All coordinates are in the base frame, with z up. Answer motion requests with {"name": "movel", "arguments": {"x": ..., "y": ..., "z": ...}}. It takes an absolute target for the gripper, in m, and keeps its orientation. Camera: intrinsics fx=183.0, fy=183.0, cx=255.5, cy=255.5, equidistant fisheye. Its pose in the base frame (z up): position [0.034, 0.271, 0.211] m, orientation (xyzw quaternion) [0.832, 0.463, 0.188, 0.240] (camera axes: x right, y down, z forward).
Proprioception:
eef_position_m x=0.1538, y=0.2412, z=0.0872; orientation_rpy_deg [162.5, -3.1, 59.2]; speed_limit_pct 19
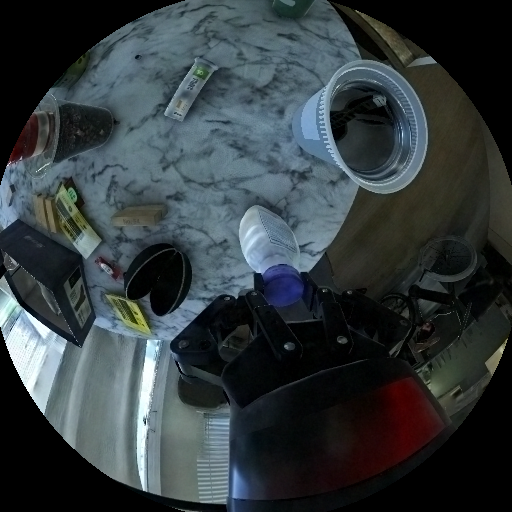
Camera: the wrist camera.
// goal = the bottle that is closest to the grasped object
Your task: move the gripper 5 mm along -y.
{"name": "movel", "arguments": {"x": 0.1538, "y": 0.2362, "z": 0.0872}}
